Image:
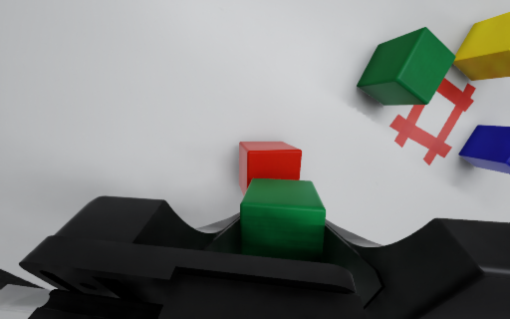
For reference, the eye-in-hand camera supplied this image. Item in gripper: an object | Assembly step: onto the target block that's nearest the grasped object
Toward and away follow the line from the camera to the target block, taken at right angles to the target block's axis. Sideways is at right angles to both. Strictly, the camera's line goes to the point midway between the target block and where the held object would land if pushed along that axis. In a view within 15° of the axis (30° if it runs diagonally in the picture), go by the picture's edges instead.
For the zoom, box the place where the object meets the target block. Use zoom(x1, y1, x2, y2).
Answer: zoom(180, 120, 350, 290)
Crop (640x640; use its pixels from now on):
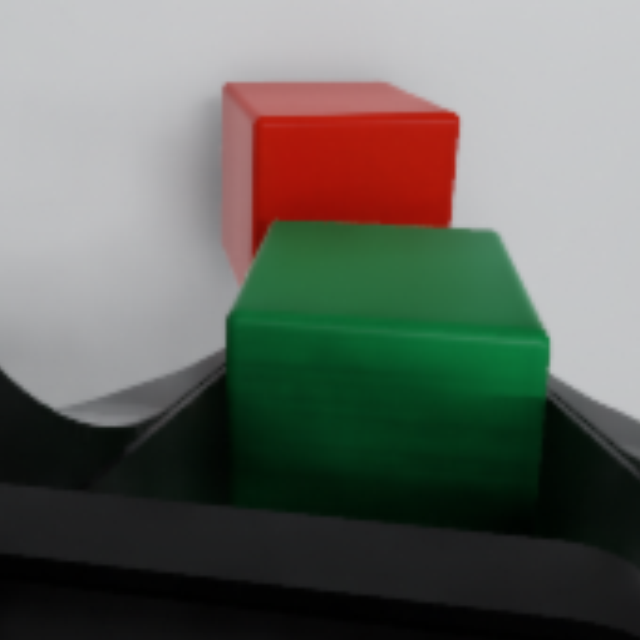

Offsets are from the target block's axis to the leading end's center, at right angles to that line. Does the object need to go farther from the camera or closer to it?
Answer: Closer to the camera, by 18 mm.

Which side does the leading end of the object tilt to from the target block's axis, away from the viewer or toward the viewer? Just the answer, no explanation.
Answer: away

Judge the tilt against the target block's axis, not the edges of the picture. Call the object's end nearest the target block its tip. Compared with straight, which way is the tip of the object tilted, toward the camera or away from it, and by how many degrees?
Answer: Away from the camera, 15°

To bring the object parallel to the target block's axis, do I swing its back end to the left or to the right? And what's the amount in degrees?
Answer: right, 15°

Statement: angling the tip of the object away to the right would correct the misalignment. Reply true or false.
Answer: false

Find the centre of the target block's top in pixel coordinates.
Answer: [357, 219]

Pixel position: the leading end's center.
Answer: [379, 325]

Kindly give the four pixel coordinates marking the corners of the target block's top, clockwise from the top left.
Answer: [255, 119], [463, 114], [445, 306], [252, 323]

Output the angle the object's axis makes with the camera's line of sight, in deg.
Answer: 26°

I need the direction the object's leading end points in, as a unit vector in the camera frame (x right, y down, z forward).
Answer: [0.13, -0.21, 0.97]

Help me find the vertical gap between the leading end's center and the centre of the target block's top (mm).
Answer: 11 mm

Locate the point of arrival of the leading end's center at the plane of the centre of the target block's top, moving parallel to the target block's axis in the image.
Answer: [362, 302]
